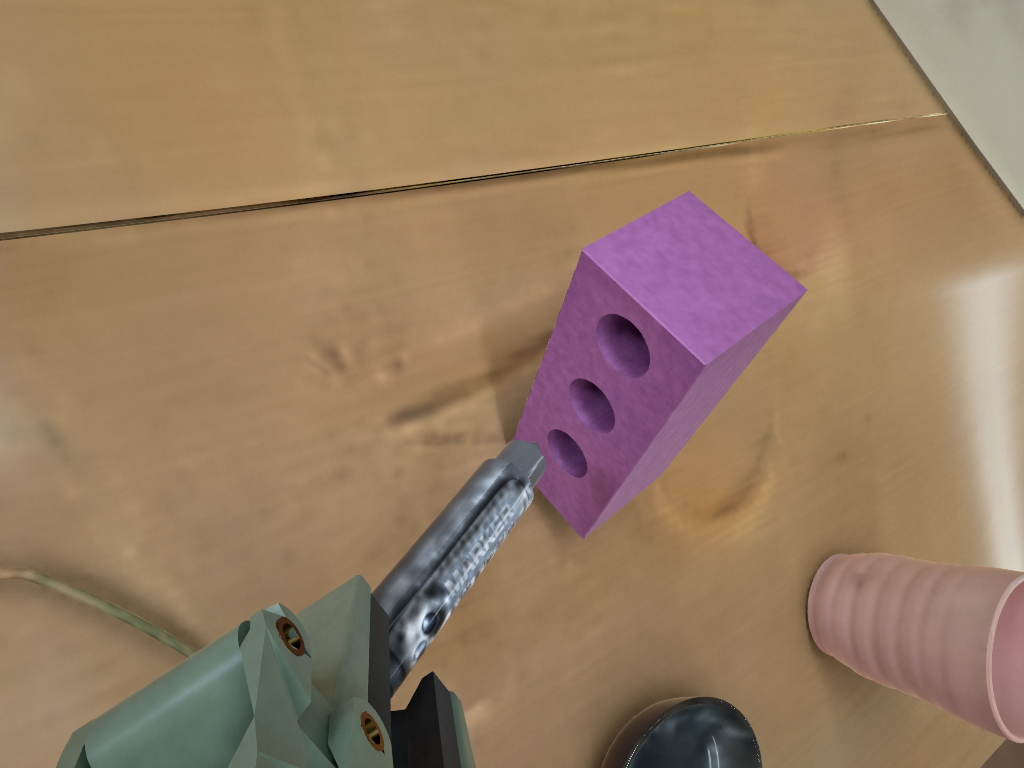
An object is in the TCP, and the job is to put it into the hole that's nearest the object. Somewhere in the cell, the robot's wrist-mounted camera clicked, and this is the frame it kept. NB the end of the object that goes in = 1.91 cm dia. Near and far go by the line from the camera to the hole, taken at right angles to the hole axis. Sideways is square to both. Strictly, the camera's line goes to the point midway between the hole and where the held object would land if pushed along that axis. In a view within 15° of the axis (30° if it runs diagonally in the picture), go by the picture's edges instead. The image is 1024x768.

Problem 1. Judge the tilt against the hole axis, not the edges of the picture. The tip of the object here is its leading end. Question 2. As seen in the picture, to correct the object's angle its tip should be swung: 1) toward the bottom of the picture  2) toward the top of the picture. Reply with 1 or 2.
1

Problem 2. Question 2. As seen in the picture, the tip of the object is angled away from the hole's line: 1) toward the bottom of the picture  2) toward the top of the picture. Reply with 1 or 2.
2

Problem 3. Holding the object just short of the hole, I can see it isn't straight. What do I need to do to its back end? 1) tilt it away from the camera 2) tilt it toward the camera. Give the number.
1

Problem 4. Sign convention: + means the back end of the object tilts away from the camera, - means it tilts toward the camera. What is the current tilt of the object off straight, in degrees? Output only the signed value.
-14.6

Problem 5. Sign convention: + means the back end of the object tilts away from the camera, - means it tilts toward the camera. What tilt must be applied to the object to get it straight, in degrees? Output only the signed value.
+14.6
